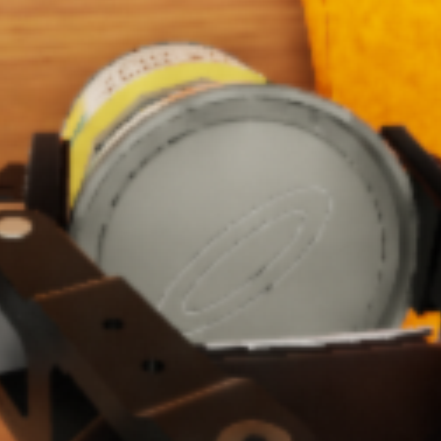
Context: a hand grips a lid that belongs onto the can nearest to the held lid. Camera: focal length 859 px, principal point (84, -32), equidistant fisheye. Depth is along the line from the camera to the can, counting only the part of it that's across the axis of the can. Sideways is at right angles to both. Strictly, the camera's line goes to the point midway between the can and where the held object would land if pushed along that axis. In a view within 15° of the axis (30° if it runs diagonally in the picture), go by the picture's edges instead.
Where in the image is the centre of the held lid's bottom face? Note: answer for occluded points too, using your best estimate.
(234, 248)

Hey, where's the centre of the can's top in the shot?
(204, 208)

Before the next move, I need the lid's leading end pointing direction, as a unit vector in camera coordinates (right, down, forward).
[-0.01, 0.05, 1.00]

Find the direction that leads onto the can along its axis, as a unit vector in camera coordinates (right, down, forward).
[-0.03, -0.01, 1.00]

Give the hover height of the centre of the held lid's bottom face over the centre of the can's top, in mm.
30.1 mm

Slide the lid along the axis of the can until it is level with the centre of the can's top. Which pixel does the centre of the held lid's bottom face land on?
(207, 203)

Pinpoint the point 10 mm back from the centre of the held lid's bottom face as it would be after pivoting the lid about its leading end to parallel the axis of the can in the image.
(246, 266)

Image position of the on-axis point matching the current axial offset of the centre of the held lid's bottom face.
(231, 253)

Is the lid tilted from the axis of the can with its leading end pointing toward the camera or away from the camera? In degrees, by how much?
away, 4 deg

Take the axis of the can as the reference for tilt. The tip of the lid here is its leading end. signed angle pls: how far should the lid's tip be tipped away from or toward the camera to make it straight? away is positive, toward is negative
-4°

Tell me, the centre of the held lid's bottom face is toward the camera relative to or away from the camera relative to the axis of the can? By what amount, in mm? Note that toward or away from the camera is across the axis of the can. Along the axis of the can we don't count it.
toward, 0.6 mm
